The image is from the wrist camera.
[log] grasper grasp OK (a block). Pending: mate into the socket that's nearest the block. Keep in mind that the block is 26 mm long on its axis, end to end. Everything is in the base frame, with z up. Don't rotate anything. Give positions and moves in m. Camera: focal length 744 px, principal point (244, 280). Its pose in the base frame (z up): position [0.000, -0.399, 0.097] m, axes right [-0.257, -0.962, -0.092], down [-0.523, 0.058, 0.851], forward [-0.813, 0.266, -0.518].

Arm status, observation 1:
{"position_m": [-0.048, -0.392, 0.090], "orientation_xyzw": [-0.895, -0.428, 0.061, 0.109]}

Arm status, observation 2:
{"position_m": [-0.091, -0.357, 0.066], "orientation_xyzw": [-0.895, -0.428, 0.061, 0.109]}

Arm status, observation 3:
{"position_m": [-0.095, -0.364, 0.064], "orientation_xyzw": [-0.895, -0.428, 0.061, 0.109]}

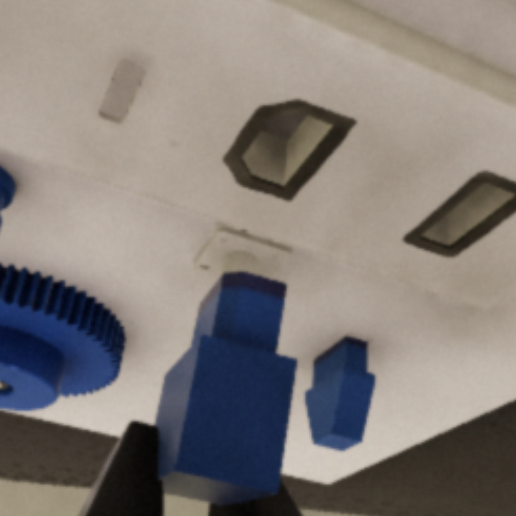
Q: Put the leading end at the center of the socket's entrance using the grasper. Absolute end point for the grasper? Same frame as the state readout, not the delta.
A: [-0.102, -0.366, 0.032]
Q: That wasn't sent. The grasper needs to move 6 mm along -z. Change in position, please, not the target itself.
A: [0.000, 0.000, -0.006]
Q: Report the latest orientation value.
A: [-0.895, -0.428, 0.061, 0.109]
